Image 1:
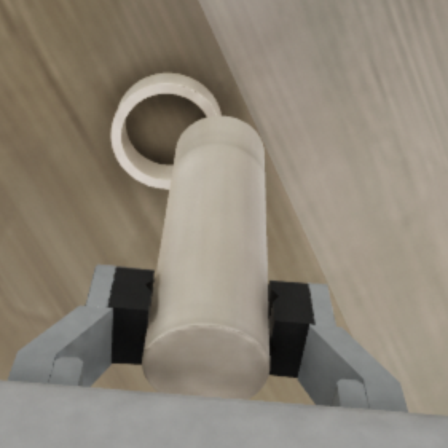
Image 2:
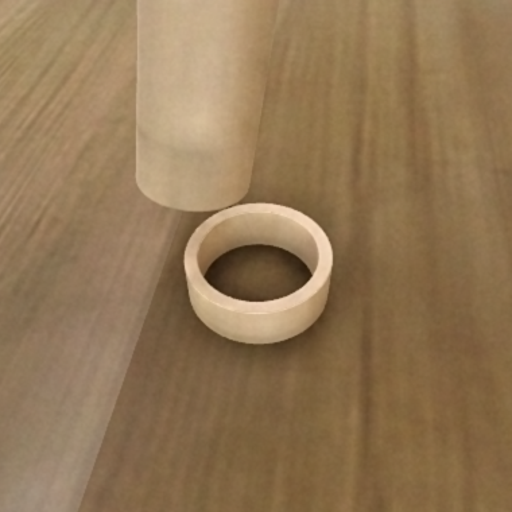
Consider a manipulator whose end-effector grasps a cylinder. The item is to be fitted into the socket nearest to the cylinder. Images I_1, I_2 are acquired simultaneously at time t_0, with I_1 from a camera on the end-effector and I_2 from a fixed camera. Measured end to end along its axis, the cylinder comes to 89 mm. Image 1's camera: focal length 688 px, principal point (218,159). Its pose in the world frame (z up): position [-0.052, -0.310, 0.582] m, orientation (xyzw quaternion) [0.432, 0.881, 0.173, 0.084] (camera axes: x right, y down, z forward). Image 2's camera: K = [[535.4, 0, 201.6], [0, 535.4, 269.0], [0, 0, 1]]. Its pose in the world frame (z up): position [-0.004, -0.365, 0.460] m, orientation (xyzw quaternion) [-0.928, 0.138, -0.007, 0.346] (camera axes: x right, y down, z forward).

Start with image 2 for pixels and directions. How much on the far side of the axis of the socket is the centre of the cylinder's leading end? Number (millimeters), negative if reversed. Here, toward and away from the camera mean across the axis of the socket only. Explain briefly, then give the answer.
Image 2: leading end at (192,181), socket at (257,253)
Image 1: leading end at (219,152), socket at (167,137)
Let g be the gap along the axis, d the offset away from image 2's camera, and s the offset to the right in image 2
s ≈ -15.9 mm
In image 2 it looks 19.1 mm out along the axis: 0.67 g + 0.74 d + 0.06 s = 19.1
In image 1 it looks 18.3 mm across the axis (right is positive): 0.77 d - 0.64 s = 18.3
Solving: g = 18.3 mm, d = 10.6 mm
Answer: 10.6

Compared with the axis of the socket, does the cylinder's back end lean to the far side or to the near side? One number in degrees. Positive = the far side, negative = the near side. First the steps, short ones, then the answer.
If it were straight, the cylinder would be seen about 50° from end-on
It's seen about 58° from end-on
Its back end leans 58 - 50 = 8° to the far side, so its leading end points to the near side
Answer: 8

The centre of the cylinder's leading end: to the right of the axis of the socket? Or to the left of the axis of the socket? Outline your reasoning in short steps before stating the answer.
Leading end at (192,181), socket at (257,253)
Gap along the axis ≈ 18.4 mm
Pushed straight in, it lands at (198,230)
Its miss has a component of 56.6 px left
Scale that way ≈ 3.56 px/mm
Offset = 56.6 / 3.56 = 15.9 mm
Answer: Left

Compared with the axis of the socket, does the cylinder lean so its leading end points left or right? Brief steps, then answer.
Leading end at (192,181)
30 mm back along its center line: (201,66)
If it were straight, that would be at (180,76)
The difference has a component of 20.8 px right
At about 4.49 px/mm, that's 20.8 / 4.49 = 4.6 mm
Its back end leans asin(4.6 / 30) = 9° that way, so its leading end points left
Answer: Left
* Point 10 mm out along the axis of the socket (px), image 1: (165,147)
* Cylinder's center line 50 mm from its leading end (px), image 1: (214,253)
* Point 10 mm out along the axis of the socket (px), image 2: (257,227)
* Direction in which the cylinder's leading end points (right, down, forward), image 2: [-0.07, 0.75, 0.66]
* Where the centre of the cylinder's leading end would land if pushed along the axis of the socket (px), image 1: (219,133)
